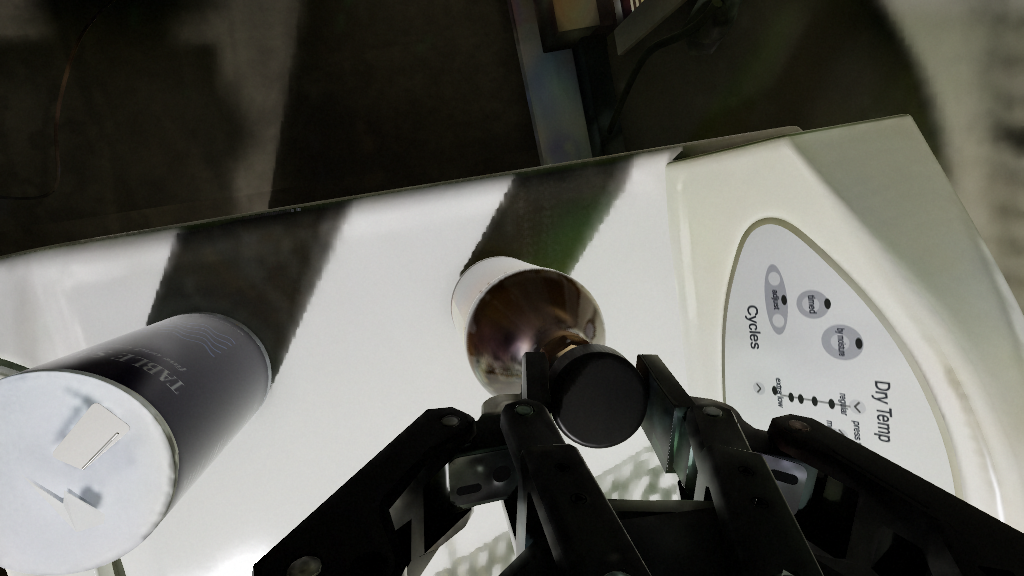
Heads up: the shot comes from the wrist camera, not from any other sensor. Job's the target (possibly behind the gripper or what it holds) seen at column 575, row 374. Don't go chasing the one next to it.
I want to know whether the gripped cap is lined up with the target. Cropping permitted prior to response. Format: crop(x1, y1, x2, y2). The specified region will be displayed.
crop(520, 300, 660, 440)
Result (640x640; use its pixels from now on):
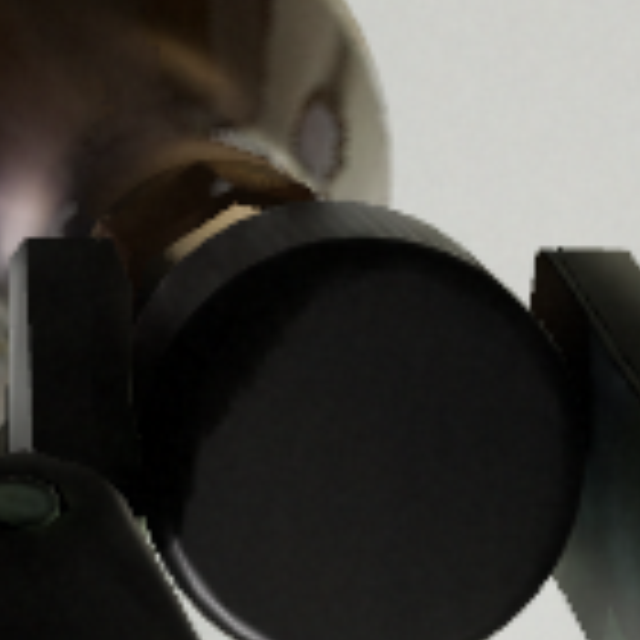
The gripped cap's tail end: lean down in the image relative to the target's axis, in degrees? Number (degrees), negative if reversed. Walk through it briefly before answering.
Leading end at (326, 407)
10 mm back along its center line: (351, 444)
If it were straight, that would be at (376, 453)
The difference has a component of 9.6 px up in the image
At about 13.97 px/mm, that's 9.6 / 13.97 = 0.7 mm
Its tail end leans asin(0.7 / 10) = 4° that way, so its leading end points down in the image
=> -4
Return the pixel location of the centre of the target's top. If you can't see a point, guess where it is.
(251, 338)
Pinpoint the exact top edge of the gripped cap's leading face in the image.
(328, 197)
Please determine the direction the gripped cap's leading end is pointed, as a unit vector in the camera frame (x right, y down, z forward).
[-0.01, -0.05, 1.00]
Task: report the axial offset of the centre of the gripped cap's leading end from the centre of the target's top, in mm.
17.9
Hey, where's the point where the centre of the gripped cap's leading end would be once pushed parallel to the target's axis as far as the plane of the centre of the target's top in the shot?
(251, 337)
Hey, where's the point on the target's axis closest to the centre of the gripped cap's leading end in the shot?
(327, 408)
